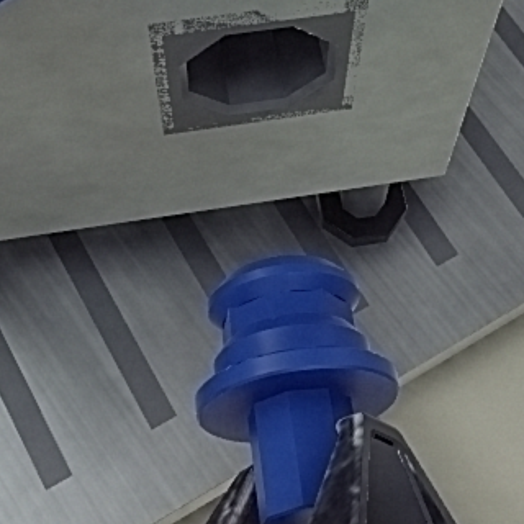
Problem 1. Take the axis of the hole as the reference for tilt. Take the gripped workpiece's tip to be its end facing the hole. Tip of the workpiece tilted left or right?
Right
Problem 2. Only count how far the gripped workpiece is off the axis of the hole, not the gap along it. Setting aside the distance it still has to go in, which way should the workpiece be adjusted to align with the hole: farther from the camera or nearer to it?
Farther
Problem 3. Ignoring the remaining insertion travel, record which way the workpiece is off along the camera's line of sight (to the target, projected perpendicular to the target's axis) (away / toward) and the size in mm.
Toward, 1 mm
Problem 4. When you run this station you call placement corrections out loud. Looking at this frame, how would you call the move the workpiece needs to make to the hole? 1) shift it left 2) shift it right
2
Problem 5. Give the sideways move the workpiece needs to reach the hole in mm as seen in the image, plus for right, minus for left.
+2 mm
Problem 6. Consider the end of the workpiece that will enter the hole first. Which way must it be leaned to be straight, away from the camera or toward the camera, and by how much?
Toward the camera, 6°
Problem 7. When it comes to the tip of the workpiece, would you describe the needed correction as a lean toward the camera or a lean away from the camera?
Toward
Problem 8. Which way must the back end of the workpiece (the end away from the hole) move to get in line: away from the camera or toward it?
Away from the camera
